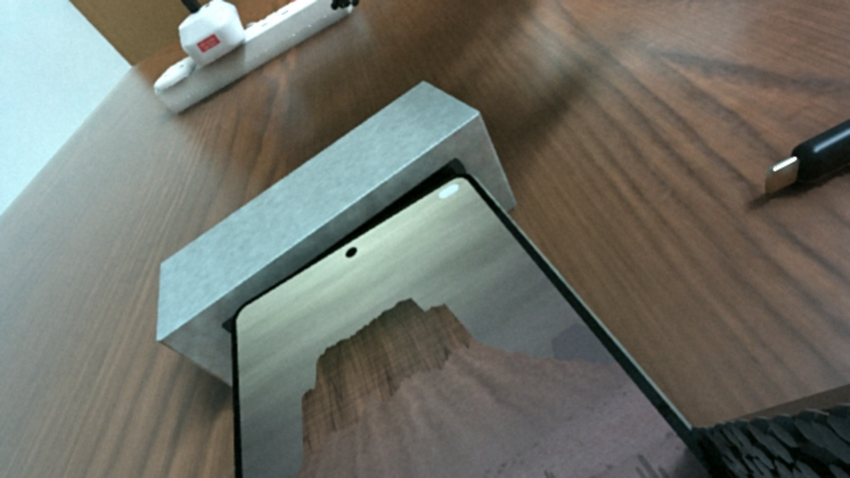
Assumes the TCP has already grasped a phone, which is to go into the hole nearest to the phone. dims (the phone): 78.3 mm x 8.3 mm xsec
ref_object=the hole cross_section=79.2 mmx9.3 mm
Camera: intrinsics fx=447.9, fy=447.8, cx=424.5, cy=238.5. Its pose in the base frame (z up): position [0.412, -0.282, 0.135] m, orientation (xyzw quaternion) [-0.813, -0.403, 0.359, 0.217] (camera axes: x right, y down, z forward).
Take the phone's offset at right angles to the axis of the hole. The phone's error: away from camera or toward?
Toward the camera.

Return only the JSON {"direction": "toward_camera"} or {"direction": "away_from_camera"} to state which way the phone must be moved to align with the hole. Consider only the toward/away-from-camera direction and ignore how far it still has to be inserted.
{"direction": "away_from_camera"}

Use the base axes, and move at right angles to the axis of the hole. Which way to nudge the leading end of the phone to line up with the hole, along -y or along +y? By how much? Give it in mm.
-y, 2 mm

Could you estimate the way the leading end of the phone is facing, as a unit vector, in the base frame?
[-0.99, 0.12, 0.04]

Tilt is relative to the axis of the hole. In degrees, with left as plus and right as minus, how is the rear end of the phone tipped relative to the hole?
+6.4°

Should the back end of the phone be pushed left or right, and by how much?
Right, 6.4°

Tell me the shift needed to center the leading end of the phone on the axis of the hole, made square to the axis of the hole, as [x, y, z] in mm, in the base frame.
[0.0, -2.0, -4.6]

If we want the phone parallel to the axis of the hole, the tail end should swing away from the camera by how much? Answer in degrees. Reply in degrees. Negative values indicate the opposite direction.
-3.1

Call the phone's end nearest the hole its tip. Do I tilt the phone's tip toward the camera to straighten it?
No.
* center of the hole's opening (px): [350, 249]
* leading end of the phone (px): [354, 246]
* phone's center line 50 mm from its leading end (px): [408, 396]
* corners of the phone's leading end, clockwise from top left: [235, 305], [459, 169], [469, 189], [255, 320]
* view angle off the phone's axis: 39.8°
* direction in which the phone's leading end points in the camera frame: [-0.33, -0.59, 0.74]
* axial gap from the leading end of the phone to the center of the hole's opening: 7 mm
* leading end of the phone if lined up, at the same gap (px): [356, 261]
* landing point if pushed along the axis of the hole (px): [347, 235]
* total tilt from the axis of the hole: 7.1°
